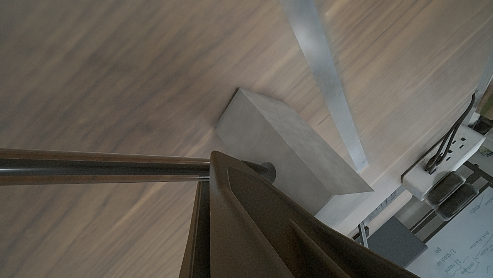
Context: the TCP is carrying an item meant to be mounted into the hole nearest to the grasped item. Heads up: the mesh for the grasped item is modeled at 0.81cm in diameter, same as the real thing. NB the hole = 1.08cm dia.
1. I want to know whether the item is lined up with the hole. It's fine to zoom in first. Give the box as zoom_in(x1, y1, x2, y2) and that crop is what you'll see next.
zoom_in(220, 110, 320, 210)
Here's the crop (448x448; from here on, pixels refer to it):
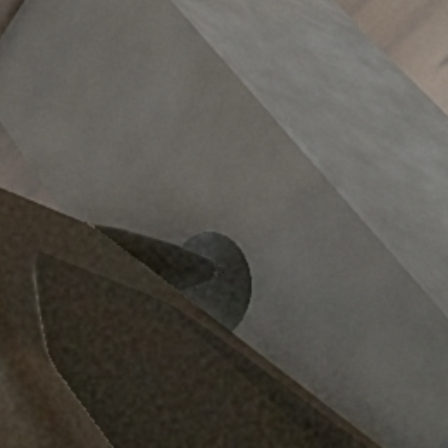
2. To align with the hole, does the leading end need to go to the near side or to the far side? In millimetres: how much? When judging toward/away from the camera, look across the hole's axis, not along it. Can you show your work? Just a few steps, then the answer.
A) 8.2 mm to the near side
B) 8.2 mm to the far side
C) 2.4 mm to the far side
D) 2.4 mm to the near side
Leading end at (222, 270), hole at (208, 285)
Gap along the axis ≈ 0.8 mm
Pushed straight in, it lands at (227, 270)
Its miss has a component of 18.5 px to the near side
Scale that way ≈ 7.78 px/mm
Offset = 18.5 / 7.78 = 2.4 mm
Answer: C
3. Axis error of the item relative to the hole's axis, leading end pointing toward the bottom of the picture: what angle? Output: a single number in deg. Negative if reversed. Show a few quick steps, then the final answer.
Leading end at (222, 270)
10 mm back along its center line: (155, 269)
If it were straight, that would be at (157, 268)
The difference has a component of 1.1 px toward the bottom of the picture
At about 10.72 px/mm, that's 1.1 / 10.72 = 0.1 mm
Its rear end leans asin(0.1 / 10) = 1° that way, so its leading end points toward the top of the picture
Answer: -1
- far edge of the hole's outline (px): (168, 284)
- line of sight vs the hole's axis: 39°
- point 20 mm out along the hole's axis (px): (69, 283)
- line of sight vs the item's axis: 39°
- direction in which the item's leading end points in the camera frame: [0.70, 0.09, 0.71]
